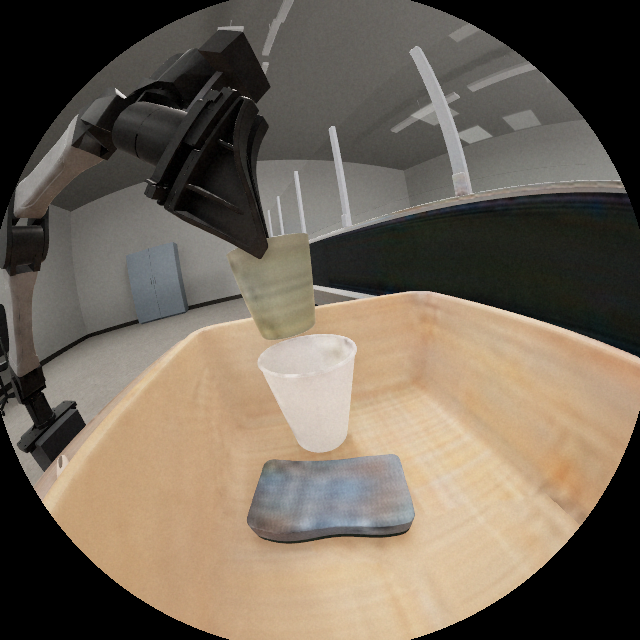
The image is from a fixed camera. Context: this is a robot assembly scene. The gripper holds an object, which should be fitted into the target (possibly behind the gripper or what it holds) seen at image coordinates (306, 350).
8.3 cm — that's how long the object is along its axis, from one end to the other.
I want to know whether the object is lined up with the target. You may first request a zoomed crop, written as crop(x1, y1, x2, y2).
crop(220, 220, 450, 450)
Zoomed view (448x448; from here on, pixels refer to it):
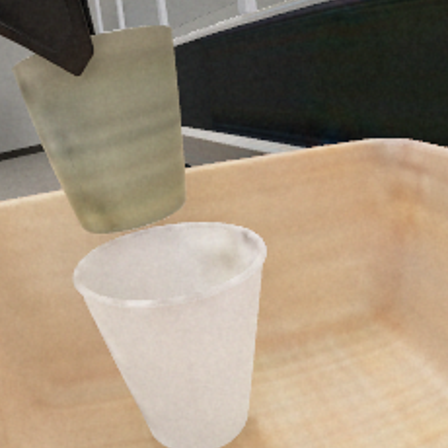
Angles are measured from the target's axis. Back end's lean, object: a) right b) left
b
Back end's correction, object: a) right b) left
a
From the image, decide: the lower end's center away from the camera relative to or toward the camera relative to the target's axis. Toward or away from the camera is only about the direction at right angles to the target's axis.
away
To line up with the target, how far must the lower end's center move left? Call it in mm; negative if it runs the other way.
-12.3
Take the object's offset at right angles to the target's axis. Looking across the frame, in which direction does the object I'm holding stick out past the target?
To the left.
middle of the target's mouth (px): (168, 255)
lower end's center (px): (134, 214)
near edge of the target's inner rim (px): (179, 296)
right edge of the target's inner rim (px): (256, 238)
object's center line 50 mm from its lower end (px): (108, 115)
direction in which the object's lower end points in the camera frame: [0.22, 0.94, 0.25]
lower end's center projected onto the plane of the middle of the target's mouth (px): (139, 241)
